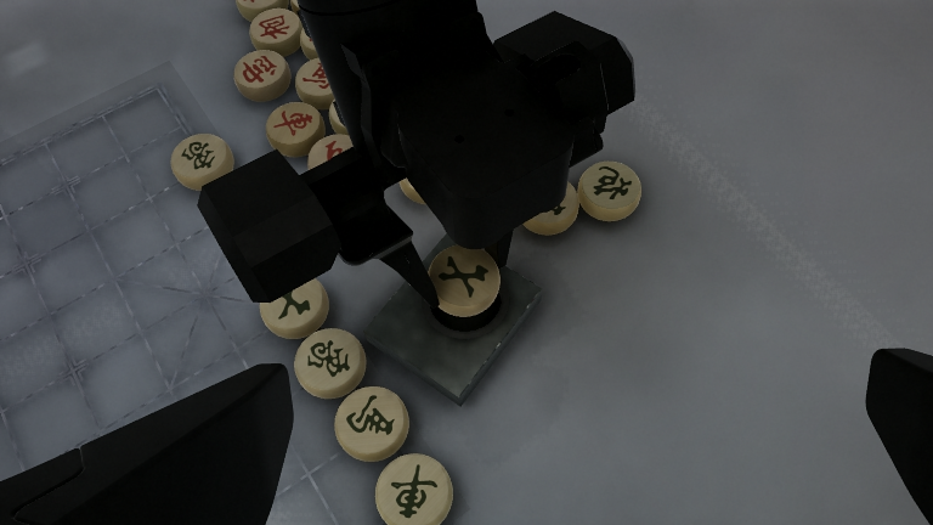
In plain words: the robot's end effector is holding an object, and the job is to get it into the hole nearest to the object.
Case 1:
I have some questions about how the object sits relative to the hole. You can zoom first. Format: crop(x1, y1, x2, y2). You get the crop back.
crop(390, 240, 540, 390)
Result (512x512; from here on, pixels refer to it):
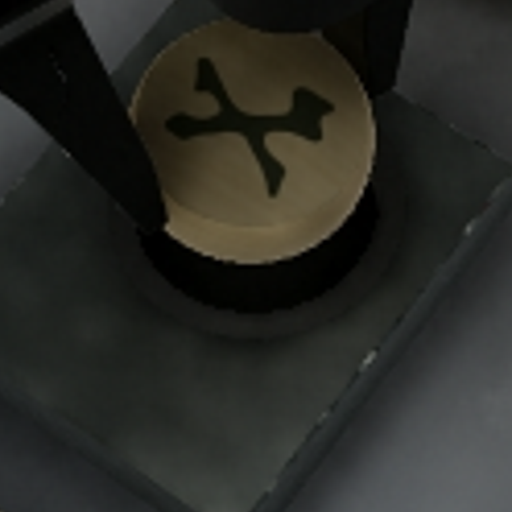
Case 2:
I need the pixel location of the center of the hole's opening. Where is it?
(255, 199)
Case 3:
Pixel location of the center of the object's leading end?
(249, 156)
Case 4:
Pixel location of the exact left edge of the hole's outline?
(133, 212)
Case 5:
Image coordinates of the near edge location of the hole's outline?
(267, 312)
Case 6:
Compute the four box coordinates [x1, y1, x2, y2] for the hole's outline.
[133, 91, 379, 313]
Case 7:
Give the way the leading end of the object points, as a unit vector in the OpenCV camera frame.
[-0.03, 0.41, 0.91]
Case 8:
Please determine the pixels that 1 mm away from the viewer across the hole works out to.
5.7
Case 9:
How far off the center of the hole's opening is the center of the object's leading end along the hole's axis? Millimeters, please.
17.9 mm
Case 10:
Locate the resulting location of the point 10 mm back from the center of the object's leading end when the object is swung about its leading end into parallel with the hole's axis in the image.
(245, 125)
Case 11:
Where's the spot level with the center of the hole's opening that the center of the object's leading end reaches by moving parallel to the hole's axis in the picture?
(254, 209)
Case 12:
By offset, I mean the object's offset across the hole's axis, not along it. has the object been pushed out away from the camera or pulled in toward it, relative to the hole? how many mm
pulled in toward the camera, 1.6 mm
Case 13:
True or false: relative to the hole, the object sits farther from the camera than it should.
False
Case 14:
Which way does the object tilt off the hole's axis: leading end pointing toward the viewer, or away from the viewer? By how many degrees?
away, 5 degrees
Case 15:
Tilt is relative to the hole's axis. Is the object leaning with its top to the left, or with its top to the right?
Top to the right
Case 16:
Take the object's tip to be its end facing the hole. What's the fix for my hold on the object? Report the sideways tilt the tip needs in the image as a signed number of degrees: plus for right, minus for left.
4°
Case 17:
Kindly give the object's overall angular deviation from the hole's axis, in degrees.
6 degrees
